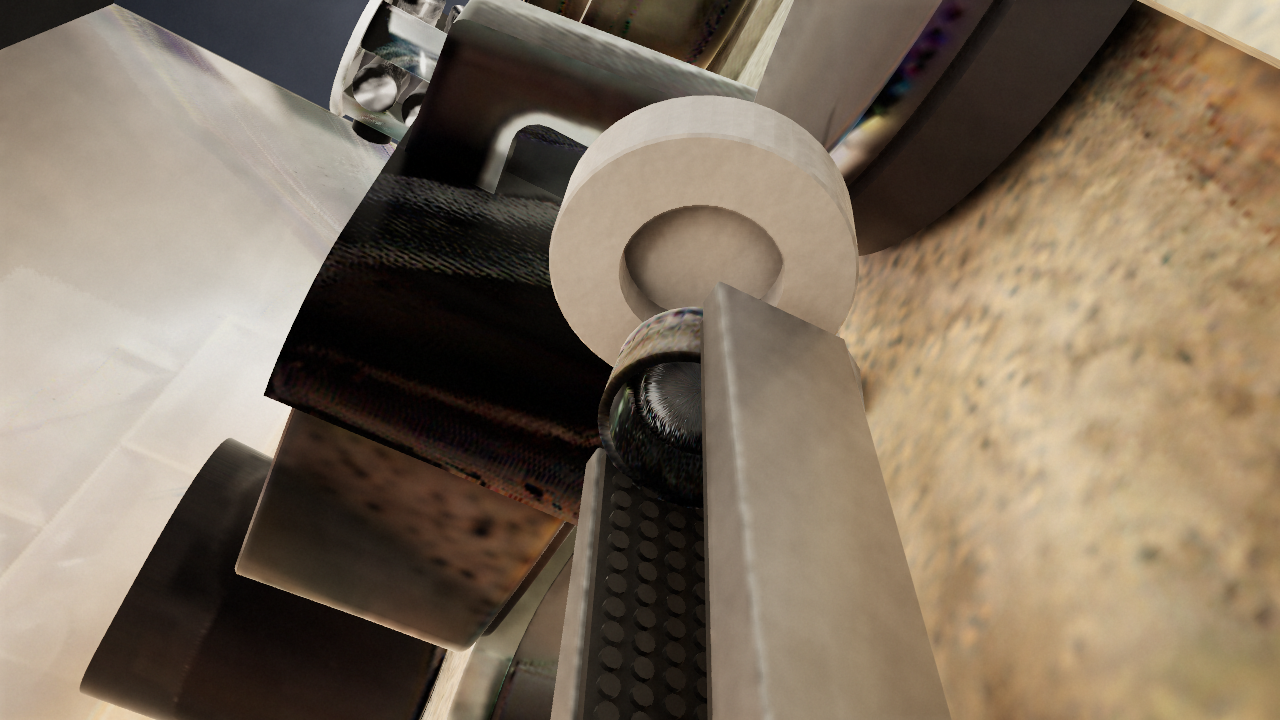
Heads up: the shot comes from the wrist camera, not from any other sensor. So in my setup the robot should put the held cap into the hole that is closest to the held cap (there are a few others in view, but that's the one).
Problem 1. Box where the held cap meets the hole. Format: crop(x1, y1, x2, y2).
crop(420, 100, 860, 540)
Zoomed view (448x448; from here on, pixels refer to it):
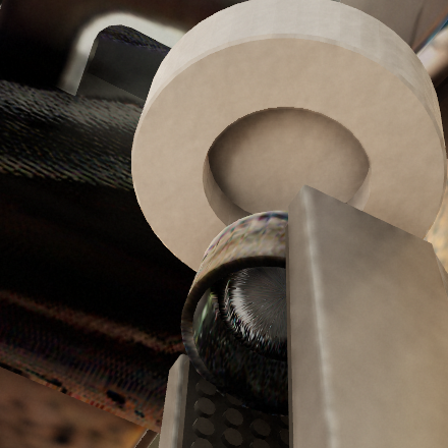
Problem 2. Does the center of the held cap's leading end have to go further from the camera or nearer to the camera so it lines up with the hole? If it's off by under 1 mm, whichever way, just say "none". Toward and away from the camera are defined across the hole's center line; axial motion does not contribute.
none
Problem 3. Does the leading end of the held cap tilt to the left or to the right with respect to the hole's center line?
Right
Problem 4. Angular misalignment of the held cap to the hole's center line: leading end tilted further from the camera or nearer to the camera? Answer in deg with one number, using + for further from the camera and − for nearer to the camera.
+3.6
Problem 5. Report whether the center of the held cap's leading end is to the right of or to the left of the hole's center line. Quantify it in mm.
Right, 2.3 mm
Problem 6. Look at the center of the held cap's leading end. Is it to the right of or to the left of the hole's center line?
Right
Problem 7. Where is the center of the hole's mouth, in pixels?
(286, 181)
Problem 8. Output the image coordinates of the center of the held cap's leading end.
(290, 286)
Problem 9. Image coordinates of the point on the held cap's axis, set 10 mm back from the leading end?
(280, 324)
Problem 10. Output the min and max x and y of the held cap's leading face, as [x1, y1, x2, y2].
[201, 206, 384, 358]
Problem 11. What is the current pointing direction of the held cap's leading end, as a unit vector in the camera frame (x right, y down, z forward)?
[0.22, -0.56, 0.80]
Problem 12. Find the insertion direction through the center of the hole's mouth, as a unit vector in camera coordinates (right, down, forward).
[0.10, -0.62, 0.78]
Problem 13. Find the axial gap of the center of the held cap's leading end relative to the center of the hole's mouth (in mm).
29.0 mm
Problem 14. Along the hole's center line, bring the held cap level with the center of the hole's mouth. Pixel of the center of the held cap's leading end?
(298, 184)
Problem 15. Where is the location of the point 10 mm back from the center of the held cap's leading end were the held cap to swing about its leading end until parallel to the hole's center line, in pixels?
(287, 329)
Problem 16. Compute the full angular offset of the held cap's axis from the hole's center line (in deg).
7.5°
